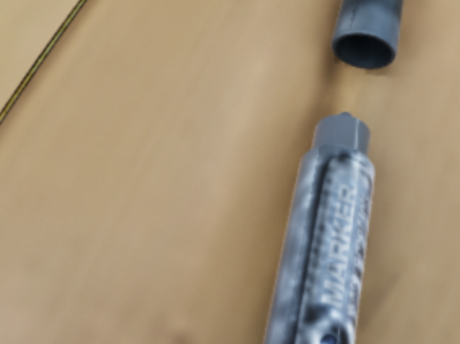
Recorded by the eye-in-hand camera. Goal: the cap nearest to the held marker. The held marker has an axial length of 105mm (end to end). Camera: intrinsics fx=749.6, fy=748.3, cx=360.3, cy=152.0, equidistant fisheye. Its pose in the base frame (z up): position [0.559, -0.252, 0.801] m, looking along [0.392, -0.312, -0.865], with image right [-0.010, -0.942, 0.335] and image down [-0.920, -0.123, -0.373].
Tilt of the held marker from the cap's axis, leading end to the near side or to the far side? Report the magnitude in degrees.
Far side, 15°
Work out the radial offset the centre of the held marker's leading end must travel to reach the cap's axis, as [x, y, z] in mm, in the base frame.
[-0.3, -1.9, -1.4]
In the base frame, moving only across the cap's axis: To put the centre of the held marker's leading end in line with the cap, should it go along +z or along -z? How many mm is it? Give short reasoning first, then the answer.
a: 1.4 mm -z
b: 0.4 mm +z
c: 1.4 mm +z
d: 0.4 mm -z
Move right ≈ 1.5 mm, along [-0.17, -0.96, 0.24]
Move to the far side ≈ 1.8 mm, along [-0.04, -0.23, -0.97]
z: 1.5 × 0.24 + 1.8 × -0.97 = -1.4 mm
Answer: a
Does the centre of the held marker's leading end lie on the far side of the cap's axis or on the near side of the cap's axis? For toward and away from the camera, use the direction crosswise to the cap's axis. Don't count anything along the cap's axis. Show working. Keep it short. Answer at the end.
Leading end at [346, 113], cap at [363, 51]
Gap along the axis ≈ 21.9 mm
Pushed straight in, it lands at [359, 47]
Its miss has a component of 3.6 px to the near side
Scale that way ≈ 1.97 px/mm
Offset = 3.6 / 1.97 = 1.8 mm
Answer: Near side
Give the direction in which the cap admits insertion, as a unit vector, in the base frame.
[0.98, -0.18, 0.00]
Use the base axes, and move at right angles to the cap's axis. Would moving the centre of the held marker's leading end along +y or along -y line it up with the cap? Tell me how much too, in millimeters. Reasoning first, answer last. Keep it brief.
Move right ≈ 1.5 mm, along [-0.17, -0.96, 0.24]
Move to the far side ≈ 1.8 mm, along [-0.04, -0.23, -0.97]
y: 1.5 × -0.96 + 1.8 × -0.23 = -1.9 mm
Answer: -y, 1.9 mm
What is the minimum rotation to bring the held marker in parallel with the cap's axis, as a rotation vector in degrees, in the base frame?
[-3, -14, 2]
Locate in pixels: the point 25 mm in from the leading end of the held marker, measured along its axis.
[334, 186]
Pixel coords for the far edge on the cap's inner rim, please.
[360, 66]
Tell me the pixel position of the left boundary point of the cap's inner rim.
[335, 46]
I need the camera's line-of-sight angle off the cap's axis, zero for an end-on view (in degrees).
56°
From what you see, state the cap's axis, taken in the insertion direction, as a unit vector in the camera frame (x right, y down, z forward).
[0.15, -0.88, 0.44]
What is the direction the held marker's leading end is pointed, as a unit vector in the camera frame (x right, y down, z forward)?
[0.10, -0.75, 0.65]
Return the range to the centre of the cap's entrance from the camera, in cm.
21.3 cm
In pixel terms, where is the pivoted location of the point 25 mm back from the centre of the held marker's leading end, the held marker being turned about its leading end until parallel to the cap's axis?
[330, 199]
